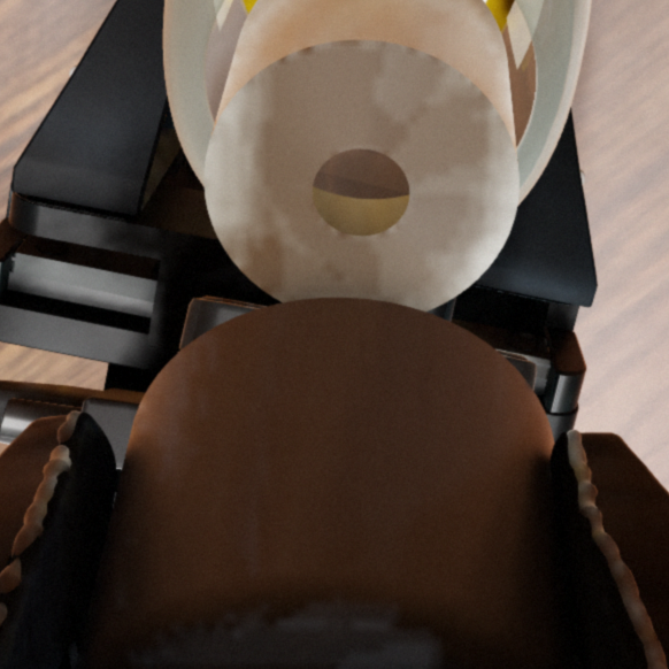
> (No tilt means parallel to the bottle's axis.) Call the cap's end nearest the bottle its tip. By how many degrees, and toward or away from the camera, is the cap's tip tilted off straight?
5 degrees, toward the camera.
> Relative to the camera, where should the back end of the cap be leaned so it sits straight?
Toward the camera
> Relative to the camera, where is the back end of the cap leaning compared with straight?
Away from the camera
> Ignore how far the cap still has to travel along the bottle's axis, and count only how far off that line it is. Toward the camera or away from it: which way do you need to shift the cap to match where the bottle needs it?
Toward
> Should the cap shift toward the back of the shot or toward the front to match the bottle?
Toward the front
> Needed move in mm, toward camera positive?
15.1 mm
